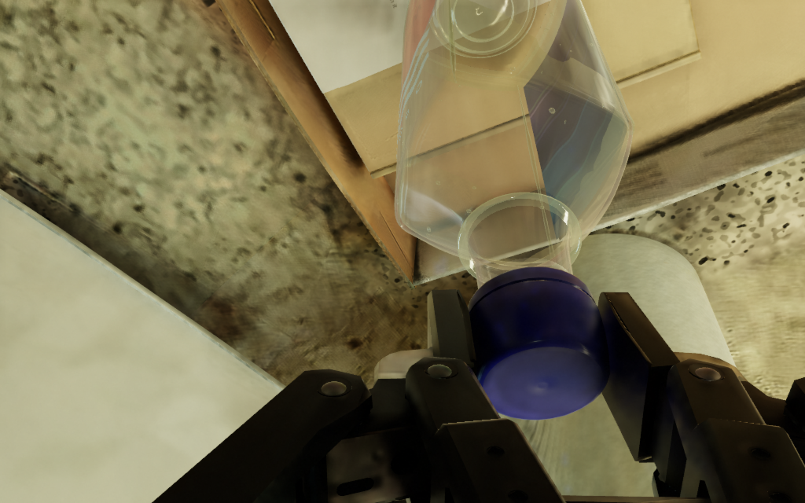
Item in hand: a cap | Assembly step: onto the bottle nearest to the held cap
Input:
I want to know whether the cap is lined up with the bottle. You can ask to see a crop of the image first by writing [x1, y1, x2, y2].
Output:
[430, 190, 640, 400]
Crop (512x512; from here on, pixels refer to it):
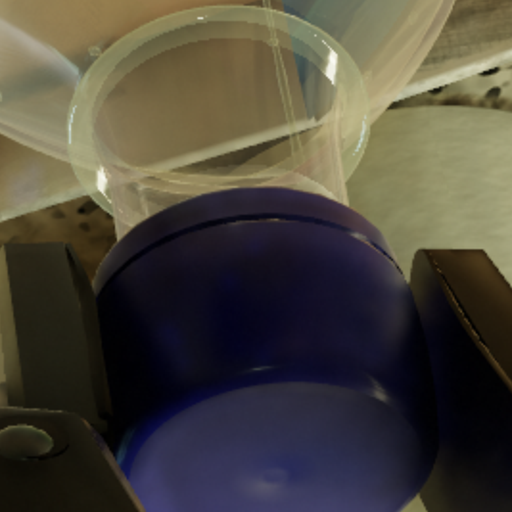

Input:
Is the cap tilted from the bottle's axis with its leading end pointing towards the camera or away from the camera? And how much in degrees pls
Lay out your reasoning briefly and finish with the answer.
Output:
If it were straight, the cap would be seen about 46° from end-on
It's seen about 48° from end-on
Its back end leans 48 - 46 = 2° away from the camera, so its leading end points towards the camera
Answer: towards, 2°

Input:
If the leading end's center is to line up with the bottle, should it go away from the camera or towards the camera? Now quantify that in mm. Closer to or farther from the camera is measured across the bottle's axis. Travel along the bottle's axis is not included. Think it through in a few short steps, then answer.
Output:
Leading end at (241, 292), bottle at (236, 253)
Gap along the axis ≈ 4.7 mm
Pushed straight on, it lands at (236, 258)
Its miss has a component of 5.1 px away from the camera
Scale that way ≈ 7.26 px/mm
Offset = 5.1 / 7.26 = 0.7 mm
Answer: towards, 0.7 mm

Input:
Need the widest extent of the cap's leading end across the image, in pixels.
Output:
313 px

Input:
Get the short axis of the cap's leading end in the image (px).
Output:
207 px

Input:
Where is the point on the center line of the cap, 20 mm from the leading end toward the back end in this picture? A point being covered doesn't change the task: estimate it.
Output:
(271, 459)

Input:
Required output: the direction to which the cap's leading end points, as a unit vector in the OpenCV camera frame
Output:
[0.00, -0.68, 0.73]

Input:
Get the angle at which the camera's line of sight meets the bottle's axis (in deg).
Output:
45°
